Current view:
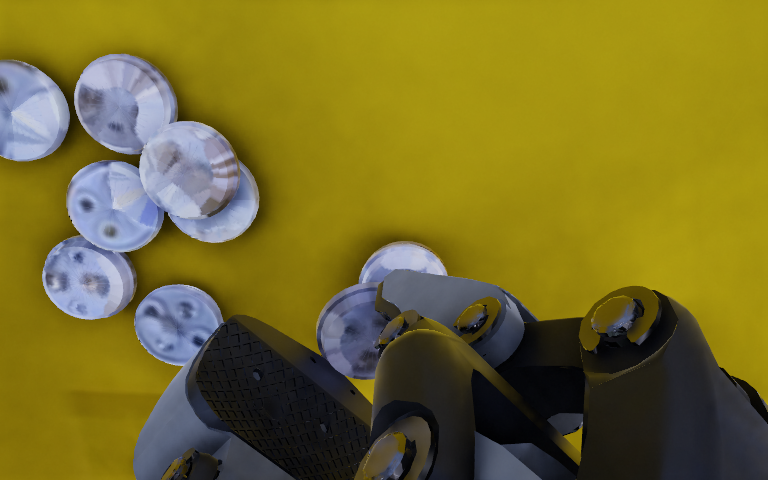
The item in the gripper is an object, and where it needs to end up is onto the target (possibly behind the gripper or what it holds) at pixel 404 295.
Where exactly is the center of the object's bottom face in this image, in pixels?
(368, 325)

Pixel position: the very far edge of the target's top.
(404, 332)

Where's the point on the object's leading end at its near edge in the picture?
(368, 280)

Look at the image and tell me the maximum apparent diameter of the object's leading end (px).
104 px

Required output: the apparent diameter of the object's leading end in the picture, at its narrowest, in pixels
84 px

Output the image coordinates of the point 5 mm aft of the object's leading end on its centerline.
(371, 338)

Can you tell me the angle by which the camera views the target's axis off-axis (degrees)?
24.8°

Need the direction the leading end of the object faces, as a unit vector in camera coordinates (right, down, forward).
[-0.19, -0.44, 0.88]

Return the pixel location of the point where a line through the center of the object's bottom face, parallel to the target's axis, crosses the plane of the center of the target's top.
(370, 298)

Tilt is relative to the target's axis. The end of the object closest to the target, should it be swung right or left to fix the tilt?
It should be swung right.

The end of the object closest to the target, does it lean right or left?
It leans left.

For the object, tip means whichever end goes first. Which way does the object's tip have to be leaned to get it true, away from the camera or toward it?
Away

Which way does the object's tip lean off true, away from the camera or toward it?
Toward

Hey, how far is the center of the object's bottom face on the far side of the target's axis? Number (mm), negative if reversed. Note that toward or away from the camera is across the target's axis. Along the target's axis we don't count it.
0.8

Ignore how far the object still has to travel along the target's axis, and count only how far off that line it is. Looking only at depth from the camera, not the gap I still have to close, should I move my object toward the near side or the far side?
Toward the near side.

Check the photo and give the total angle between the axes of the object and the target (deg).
13.3°
